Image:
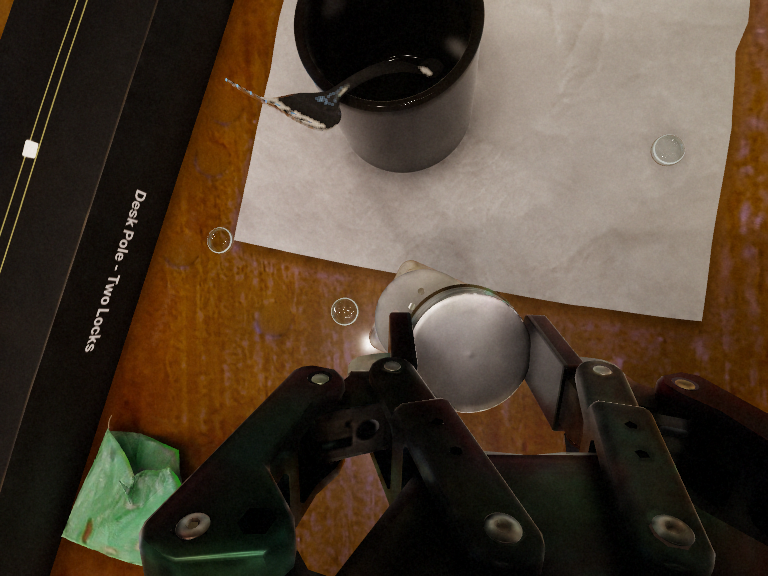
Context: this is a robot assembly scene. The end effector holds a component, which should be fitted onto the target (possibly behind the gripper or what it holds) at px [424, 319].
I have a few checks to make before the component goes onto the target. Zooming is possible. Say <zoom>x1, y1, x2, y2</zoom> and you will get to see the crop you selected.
<zoom>230, 140, 570, 480</zoom>
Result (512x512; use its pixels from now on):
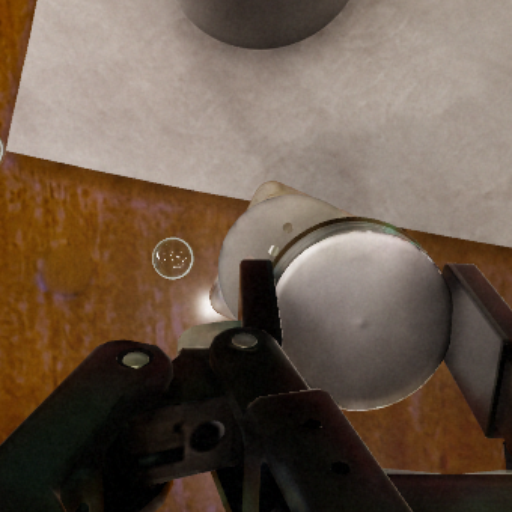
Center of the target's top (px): [292, 269]
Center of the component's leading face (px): [350, 306]
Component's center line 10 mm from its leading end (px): [358, 319]
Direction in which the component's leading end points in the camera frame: [-0.02, -0.17, 0.99]
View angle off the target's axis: 2.3°
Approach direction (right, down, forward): [0.12, 0.06, 0.99]
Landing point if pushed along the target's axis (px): [348, 303]
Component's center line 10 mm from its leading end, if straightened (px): [352, 309]
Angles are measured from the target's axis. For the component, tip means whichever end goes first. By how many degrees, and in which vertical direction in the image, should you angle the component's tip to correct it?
13.3° down
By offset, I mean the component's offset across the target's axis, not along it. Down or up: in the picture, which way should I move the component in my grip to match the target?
up
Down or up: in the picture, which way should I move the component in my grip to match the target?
up
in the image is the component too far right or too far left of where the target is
too far right
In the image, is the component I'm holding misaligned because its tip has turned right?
No
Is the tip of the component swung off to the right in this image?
No.
